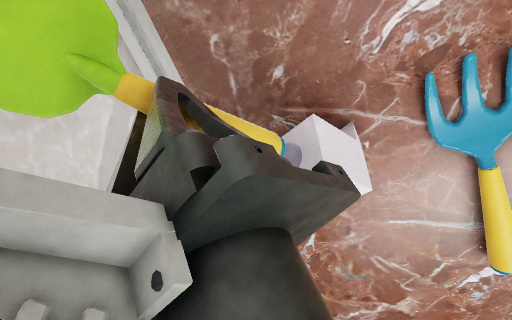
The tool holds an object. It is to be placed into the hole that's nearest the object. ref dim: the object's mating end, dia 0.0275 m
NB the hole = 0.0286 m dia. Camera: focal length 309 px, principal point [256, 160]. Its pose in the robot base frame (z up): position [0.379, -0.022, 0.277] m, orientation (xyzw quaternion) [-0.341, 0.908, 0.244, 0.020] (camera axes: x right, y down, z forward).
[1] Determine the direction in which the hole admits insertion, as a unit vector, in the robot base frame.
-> [-0.86, 0.00, -0.51]
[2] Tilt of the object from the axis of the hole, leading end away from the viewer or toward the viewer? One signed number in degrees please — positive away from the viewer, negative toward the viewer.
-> 1
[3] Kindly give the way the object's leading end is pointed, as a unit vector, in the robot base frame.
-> [-0.85, 0.01, -0.52]
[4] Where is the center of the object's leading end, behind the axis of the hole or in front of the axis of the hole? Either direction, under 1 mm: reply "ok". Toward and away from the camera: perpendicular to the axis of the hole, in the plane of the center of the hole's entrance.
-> Behind
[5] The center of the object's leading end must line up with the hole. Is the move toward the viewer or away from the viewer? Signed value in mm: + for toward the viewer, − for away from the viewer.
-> 3.7
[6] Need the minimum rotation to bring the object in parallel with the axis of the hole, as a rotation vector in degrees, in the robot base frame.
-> [0, 0, 1]
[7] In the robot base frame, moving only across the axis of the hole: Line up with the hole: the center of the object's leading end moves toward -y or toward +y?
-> -y
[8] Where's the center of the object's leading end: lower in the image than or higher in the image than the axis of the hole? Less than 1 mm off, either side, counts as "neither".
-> neither
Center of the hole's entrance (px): [286, 161]
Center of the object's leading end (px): [272, 154]
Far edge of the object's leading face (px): [262, 149]
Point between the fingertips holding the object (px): [160, 96]
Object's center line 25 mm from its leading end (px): [243, 141]
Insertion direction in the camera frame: [0.76, 0.32, 0.56]
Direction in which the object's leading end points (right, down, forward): [0.75, 0.32, 0.57]
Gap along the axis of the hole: 10.8 mm
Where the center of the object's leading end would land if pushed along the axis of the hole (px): [283, 159]
